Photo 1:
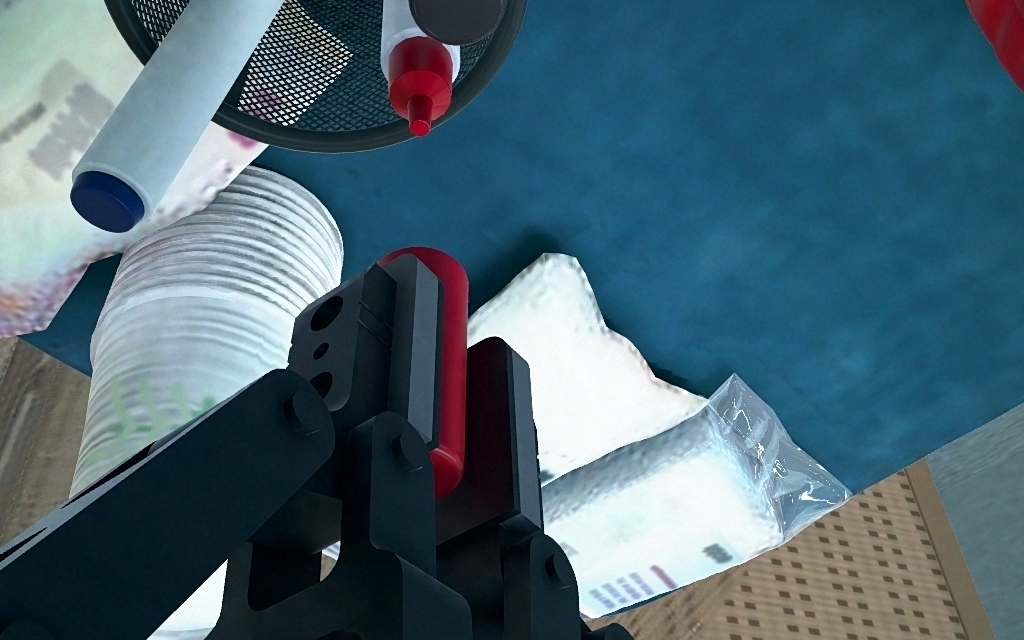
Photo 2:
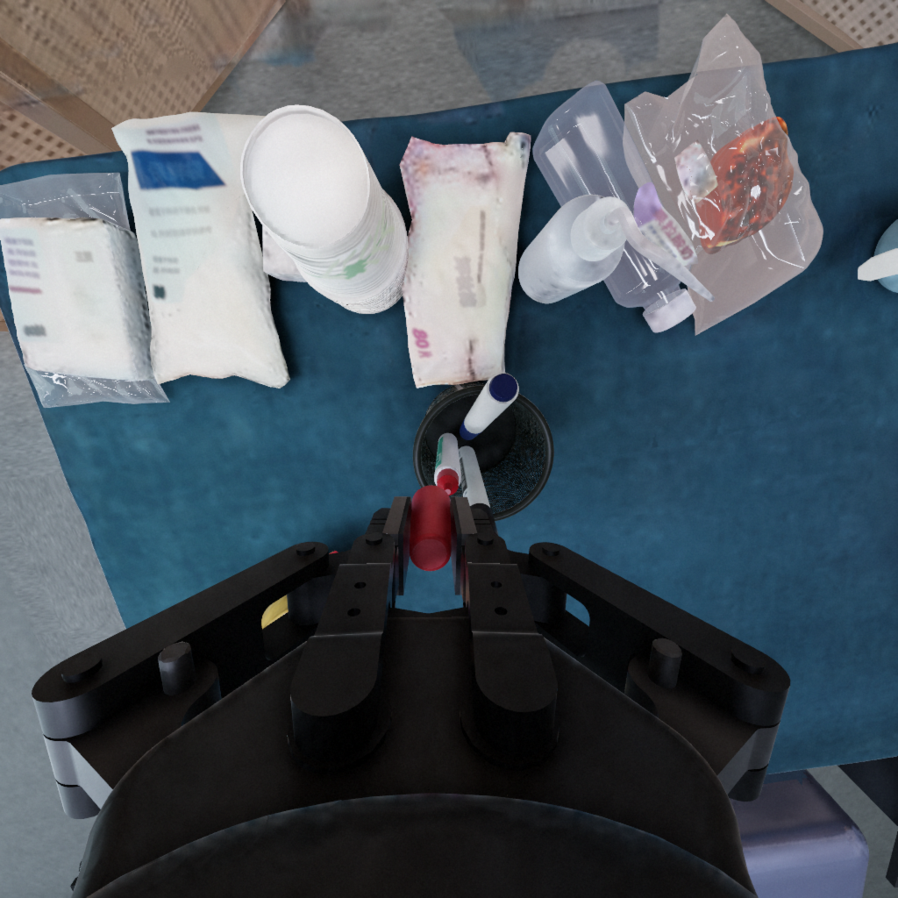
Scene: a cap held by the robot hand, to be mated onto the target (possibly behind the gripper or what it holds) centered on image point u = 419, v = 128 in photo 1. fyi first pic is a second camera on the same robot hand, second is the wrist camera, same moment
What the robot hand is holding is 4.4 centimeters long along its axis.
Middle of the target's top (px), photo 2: (447, 492)
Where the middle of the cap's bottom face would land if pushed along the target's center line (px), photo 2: (431, 480)
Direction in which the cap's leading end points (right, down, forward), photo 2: [-0.04, -0.26, 0.97]

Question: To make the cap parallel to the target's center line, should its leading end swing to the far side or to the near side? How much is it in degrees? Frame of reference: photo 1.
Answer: Near side, 0.9 deg

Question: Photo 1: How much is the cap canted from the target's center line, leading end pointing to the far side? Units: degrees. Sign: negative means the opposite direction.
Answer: +0.9

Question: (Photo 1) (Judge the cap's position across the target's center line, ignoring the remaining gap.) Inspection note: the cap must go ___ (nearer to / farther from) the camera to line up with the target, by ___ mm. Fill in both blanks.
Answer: Nearer to, 11 mm

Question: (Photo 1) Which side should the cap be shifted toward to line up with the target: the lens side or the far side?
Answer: the lens side
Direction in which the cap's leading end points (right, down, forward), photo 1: [-0.05, -0.67, 0.74]
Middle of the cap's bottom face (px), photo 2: (431, 503)
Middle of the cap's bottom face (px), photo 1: (418, 284)
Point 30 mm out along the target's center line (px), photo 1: (415, 225)
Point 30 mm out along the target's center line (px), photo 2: (450, 514)
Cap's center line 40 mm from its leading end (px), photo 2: (430, 548)
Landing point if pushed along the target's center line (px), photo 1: (423, 175)

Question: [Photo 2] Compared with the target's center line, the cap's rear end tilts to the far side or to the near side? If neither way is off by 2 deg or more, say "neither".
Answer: neither

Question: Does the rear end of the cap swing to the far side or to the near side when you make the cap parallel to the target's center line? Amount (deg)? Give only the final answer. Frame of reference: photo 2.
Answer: Near side, 1.3 deg
